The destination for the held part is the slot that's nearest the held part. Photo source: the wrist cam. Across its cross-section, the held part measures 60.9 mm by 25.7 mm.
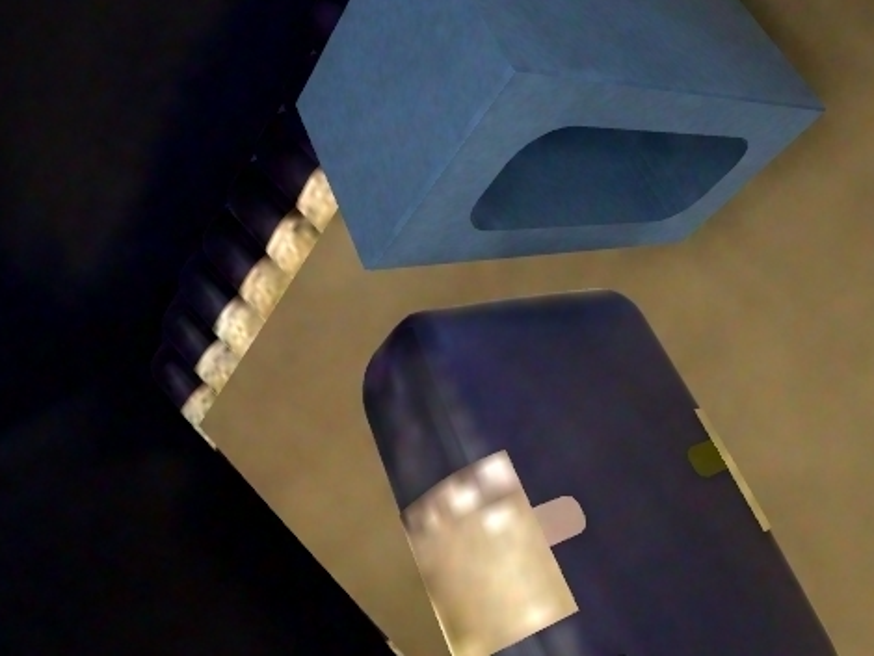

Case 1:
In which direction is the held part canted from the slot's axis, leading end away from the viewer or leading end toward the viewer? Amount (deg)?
1° away

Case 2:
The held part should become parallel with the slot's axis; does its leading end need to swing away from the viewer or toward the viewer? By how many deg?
1° toward

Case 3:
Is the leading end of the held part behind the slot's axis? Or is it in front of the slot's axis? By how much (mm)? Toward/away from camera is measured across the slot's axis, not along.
11.3 mm behind

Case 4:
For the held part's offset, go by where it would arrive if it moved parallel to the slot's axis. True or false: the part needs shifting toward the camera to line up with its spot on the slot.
True
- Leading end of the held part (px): (496, 313)
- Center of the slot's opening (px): (622, 181)
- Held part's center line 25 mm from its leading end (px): (553, 432)
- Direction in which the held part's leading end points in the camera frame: [-0.44, -0.79, 0.44]
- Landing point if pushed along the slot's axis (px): (483, 285)
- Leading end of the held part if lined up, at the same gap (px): (639, 209)
